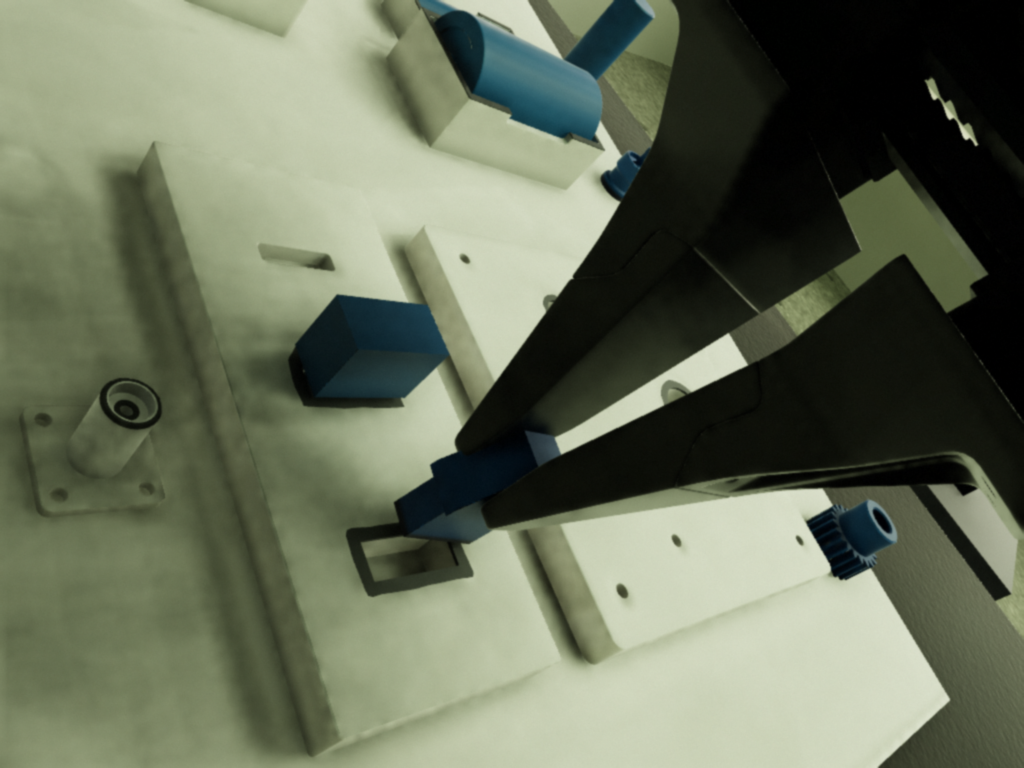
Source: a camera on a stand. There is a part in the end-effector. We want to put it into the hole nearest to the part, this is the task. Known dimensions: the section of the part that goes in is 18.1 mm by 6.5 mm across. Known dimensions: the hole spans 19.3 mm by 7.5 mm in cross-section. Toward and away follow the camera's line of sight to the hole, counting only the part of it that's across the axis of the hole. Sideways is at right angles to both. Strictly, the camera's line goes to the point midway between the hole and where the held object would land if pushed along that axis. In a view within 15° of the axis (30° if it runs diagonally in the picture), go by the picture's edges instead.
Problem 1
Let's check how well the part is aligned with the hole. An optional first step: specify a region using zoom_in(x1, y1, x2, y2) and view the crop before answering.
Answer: zoom_in(300, 370, 560, 630)
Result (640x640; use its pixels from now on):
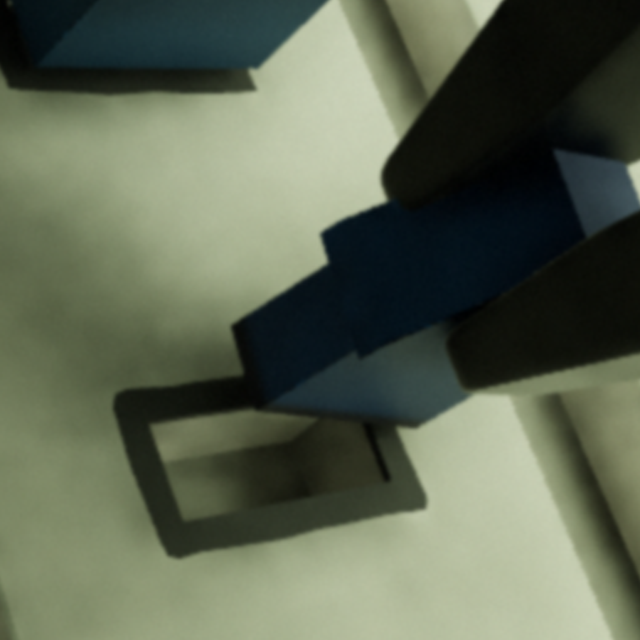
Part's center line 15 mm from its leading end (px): (486, 282)
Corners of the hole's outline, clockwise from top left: (146, 419), (356, 389), (393, 482), (182, 523)
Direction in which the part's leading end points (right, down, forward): [-0.77, 0.51, 0.39]

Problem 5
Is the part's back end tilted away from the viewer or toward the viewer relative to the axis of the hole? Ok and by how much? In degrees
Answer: 11° away

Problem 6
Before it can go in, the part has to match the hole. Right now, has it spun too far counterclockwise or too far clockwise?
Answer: clockwise

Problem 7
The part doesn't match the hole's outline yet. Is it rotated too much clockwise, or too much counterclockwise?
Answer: It's rotated too much clockwise.
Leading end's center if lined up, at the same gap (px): (300, 432)
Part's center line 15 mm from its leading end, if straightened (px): (454, 278)
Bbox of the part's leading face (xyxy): [230, 324, 416, 428]
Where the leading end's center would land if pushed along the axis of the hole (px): (301, 399)

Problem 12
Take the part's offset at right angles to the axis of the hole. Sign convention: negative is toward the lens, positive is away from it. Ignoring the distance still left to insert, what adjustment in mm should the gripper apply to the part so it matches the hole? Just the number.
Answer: -5.2

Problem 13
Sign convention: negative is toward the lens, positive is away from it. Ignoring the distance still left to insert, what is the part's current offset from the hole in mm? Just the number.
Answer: 5.2

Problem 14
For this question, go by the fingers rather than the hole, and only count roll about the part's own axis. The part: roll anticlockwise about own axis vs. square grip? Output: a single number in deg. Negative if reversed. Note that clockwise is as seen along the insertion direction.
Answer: -5
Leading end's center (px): (327, 378)
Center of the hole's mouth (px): (274, 452)

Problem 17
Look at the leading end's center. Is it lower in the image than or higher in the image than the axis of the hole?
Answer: Higher

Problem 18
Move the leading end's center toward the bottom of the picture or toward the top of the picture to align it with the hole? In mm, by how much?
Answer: 1.8 mm down
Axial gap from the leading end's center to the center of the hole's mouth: 3.2 mm

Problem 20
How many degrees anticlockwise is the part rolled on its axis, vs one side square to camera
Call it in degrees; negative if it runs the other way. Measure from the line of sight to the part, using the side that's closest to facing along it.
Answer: -24
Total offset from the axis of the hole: 5.5 mm
